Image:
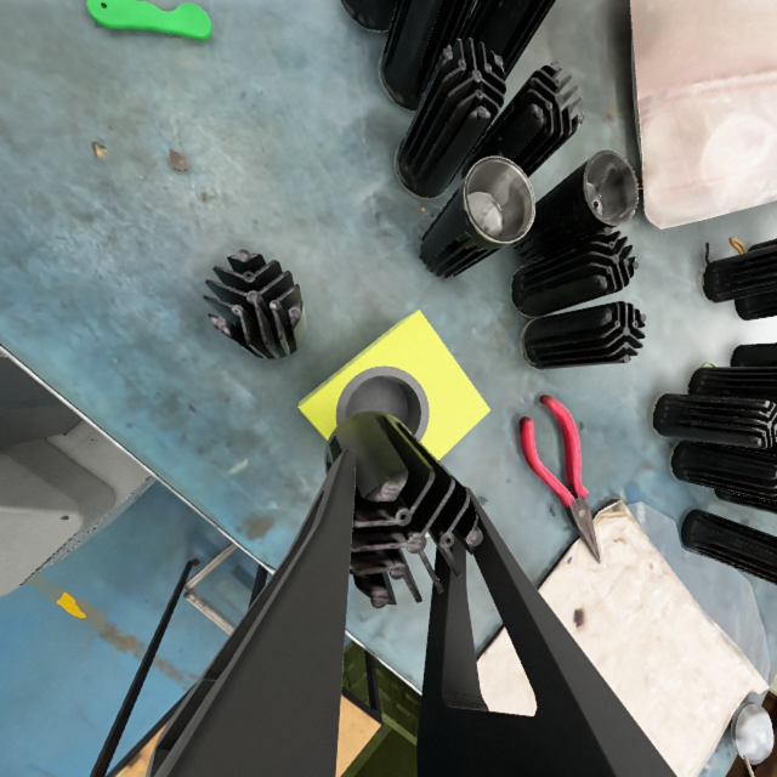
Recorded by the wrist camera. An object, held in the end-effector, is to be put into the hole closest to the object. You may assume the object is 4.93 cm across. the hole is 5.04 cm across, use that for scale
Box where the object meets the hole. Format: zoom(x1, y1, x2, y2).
zoom(190, 320, 440, 570)
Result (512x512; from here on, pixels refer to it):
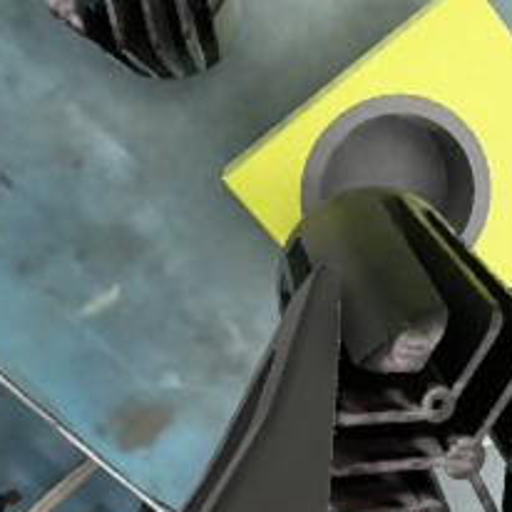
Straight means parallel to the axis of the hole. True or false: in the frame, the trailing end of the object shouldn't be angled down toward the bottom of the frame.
True
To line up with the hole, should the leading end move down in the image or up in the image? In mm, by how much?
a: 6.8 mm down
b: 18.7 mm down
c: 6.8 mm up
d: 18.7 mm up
d
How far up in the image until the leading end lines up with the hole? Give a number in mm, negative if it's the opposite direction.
+18.7
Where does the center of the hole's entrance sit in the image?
(400, 193)
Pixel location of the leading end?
(370, 277)
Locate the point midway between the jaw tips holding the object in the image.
(436, 318)
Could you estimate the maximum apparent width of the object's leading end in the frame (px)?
189
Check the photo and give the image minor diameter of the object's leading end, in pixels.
173
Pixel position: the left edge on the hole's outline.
(319, 196)
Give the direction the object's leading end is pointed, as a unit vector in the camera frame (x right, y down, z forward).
[-0.24, -0.13, 0.96]
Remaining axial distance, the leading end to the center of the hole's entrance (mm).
Can't tell exactly at this size: probably 19 to 39 mm. A closer look would settle it.
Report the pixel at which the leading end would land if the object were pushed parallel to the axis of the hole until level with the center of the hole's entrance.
(351, 255)
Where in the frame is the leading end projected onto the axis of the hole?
(425, 204)
